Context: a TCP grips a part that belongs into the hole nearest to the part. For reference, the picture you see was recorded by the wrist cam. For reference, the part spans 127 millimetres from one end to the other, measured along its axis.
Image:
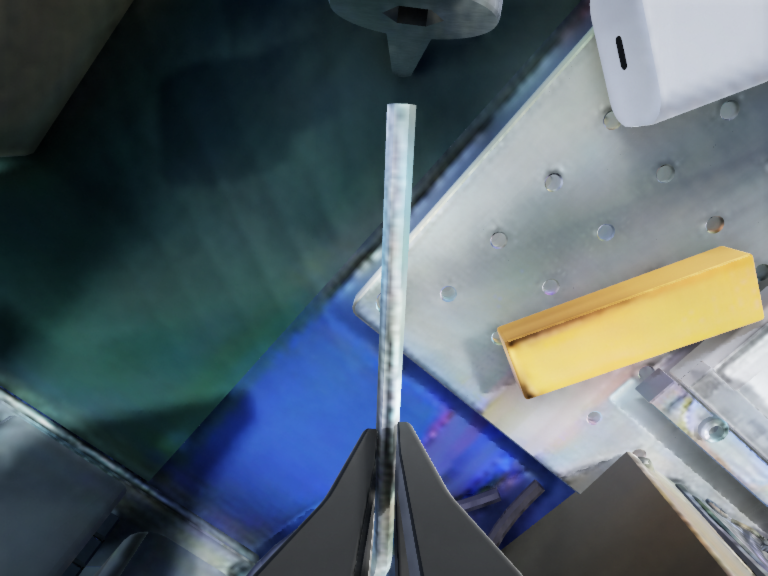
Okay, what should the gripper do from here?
Tilt the part's tail end 4° to the left, pivoting on its leading end. Then guide it straight in.
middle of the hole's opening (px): (413, 16)
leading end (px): (401, 104)
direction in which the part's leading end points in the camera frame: [0.04, -0.95, -0.32]

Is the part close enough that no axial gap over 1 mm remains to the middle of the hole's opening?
no
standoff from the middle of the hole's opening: 15 mm
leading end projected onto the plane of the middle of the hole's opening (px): (411, 17)
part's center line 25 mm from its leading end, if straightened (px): (386, 233)
